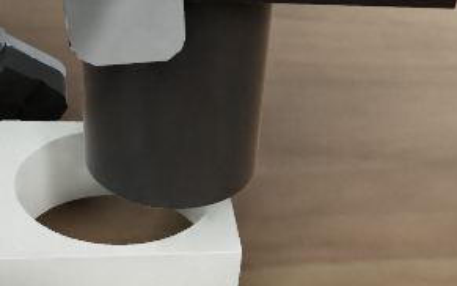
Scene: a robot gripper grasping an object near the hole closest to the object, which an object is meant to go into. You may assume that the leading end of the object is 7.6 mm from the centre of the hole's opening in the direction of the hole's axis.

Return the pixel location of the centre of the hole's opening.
(117, 183)

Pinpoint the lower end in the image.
(172, 158)

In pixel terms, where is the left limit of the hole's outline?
(14, 177)

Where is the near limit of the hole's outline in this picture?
(112, 244)

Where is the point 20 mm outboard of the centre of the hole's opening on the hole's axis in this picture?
(119, 107)

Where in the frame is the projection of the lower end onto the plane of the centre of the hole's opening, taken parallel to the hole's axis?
(170, 186)

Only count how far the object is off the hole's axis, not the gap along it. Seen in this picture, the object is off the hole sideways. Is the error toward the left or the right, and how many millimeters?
Toward the right, 11.2 mm

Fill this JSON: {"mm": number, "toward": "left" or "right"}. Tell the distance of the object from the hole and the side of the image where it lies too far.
{"mm": 11.2, "toward": "right"}

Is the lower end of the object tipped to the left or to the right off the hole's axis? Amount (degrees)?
right, 1°

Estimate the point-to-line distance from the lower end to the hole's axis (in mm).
11.2 mm
